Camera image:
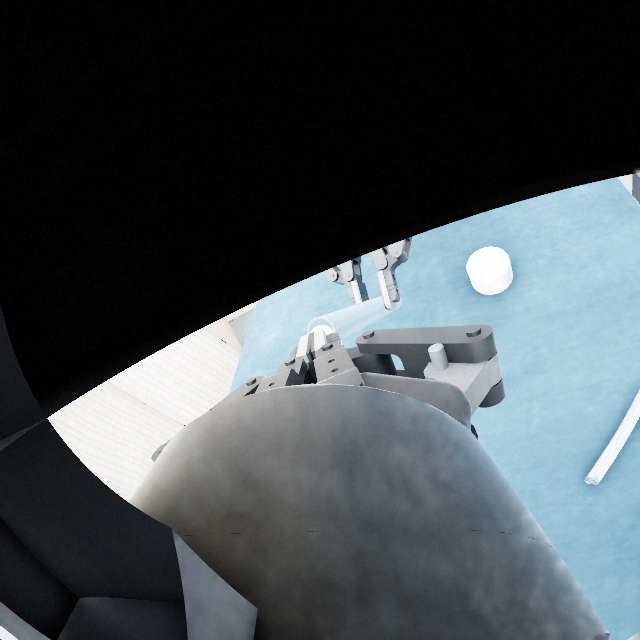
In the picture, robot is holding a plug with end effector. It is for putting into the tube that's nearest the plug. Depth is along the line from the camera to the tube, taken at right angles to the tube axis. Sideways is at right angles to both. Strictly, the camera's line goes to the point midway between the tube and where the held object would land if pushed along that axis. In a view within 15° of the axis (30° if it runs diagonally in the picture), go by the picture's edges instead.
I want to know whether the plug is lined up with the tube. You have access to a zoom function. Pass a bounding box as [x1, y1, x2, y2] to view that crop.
[280, 270, 380, 370]
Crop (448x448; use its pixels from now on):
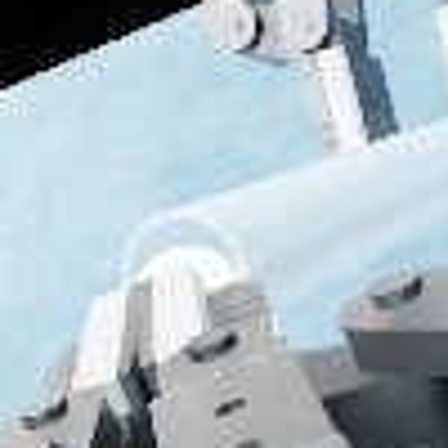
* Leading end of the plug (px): (188, 295)
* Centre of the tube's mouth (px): (184, 280)
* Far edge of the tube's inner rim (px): (135, 301)
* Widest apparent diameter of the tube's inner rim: 126 px
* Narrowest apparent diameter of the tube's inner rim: 108 px
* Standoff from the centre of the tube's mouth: 5.8 mm
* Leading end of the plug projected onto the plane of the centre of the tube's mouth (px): (206, 287)

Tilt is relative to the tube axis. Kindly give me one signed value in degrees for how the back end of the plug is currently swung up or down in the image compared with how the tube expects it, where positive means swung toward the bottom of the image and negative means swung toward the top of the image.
+17°

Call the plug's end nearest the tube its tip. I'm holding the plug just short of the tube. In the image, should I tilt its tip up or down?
Down

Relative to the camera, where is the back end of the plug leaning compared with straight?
Toward the camera

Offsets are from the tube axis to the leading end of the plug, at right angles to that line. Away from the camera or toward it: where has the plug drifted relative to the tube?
Toward it

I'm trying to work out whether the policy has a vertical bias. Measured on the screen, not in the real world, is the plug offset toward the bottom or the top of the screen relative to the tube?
Bottom

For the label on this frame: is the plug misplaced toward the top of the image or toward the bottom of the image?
Bottom
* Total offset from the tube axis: 3.6 mm
